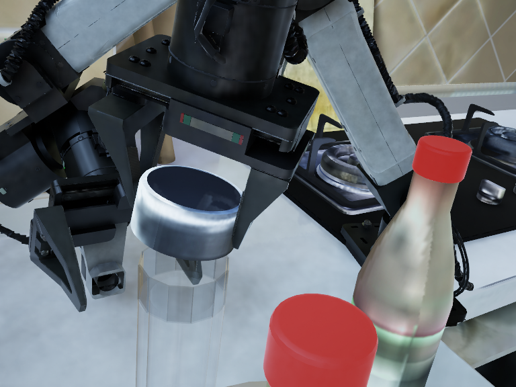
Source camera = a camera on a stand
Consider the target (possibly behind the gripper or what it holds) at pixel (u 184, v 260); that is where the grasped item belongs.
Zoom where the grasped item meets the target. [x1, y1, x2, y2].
[70, 170, 250, 350]
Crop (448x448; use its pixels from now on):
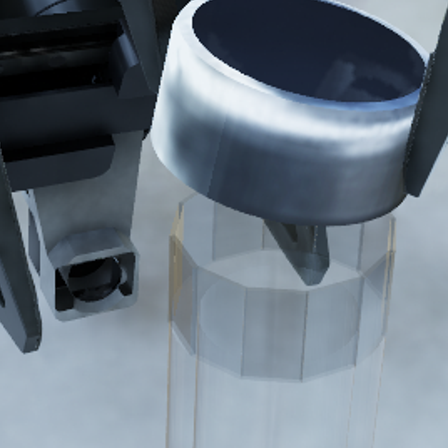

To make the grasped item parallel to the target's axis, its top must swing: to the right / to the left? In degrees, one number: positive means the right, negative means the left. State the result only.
-9

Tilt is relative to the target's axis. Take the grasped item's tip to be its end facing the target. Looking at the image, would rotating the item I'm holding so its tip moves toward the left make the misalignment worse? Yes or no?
Yes

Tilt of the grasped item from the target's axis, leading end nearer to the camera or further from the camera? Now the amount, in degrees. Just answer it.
1 degree nearer

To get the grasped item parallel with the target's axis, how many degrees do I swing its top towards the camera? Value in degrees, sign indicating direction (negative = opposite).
1

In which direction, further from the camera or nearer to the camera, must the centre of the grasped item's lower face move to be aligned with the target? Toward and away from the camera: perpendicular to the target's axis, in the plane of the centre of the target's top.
Further

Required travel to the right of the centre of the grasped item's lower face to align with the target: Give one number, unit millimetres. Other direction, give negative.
2

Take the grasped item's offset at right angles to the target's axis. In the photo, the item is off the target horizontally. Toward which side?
The left side
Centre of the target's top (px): (285, 226)
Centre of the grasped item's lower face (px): (283, 152)
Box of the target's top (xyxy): [170, 167, 396, 293]
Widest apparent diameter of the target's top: 227 px
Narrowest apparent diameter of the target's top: 125 px
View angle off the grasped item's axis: 61 degrees

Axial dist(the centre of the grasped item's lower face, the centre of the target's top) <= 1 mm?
No
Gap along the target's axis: 25 mm
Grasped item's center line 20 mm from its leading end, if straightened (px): (287, 82)
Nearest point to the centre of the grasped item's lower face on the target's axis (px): (290, 144)
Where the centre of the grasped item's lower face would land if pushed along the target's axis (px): (278, 234)
